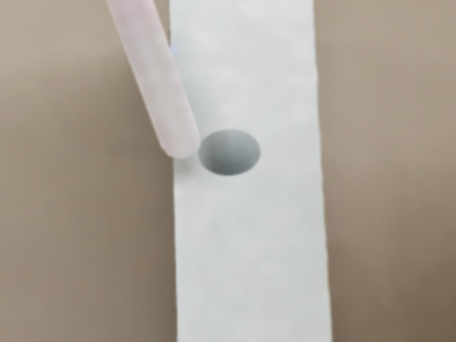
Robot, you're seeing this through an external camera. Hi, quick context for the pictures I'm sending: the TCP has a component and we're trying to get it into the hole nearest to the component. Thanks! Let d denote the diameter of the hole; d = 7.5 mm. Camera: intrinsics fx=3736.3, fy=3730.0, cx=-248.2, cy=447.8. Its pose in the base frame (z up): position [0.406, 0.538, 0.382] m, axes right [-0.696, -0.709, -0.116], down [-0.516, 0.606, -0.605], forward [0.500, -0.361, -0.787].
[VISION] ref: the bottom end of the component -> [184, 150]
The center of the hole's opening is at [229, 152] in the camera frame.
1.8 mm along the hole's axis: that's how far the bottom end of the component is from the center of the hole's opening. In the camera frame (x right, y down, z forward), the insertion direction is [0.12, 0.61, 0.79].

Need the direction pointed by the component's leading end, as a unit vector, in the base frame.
[-0.23, -0.08, -0.97]
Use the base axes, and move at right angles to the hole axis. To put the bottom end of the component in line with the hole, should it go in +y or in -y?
-y
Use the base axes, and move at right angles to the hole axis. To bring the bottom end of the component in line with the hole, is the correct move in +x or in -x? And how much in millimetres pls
-x, 3.3 mm
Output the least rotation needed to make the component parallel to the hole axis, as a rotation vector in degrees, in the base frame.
[5, -14, 0]
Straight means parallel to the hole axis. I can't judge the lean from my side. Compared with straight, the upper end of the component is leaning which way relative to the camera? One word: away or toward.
away
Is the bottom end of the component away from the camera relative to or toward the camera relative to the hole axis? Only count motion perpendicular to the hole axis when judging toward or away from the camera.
toward
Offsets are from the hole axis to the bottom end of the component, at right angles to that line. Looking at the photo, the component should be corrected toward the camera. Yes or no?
No
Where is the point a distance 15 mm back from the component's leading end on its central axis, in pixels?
[151, 60]
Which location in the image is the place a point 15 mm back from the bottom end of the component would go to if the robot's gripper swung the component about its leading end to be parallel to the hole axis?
[180, 65]
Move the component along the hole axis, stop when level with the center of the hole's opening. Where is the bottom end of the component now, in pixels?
[184, 160]
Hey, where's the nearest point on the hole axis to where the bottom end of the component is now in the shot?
[228, 142]
